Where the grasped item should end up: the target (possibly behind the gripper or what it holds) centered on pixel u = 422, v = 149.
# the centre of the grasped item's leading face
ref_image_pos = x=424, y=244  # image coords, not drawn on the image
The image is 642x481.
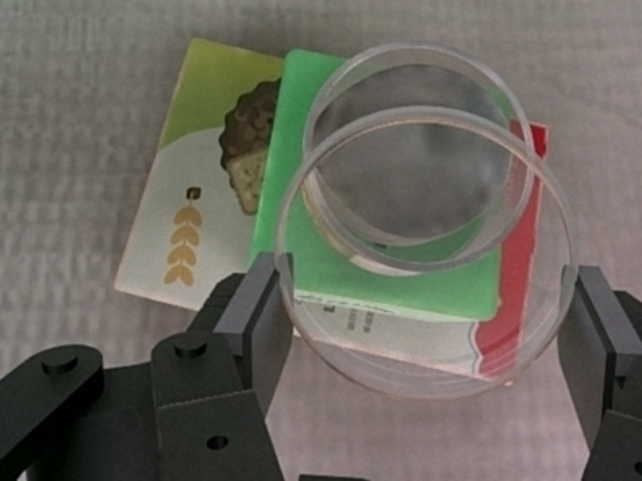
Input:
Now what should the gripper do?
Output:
Swing the grasped item's rear end 9.6° right and 16.6° down in the image, pivoting on its lower end. Shift the grasped item 4.3 mm right and 25.1 mm up in the image. Then push it straight on.
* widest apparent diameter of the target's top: 240 px
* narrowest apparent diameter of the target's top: 226 px
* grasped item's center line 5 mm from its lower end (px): x=424, y=234
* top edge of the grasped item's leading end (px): x=419, y=118
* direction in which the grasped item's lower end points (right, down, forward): [0.03, 0.57, 0.82]
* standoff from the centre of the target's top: 18.3 mm
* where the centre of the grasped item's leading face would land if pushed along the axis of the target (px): x=407, y=252
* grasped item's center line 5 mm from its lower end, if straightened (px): x=429, y=241
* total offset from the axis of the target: 25.5 mm
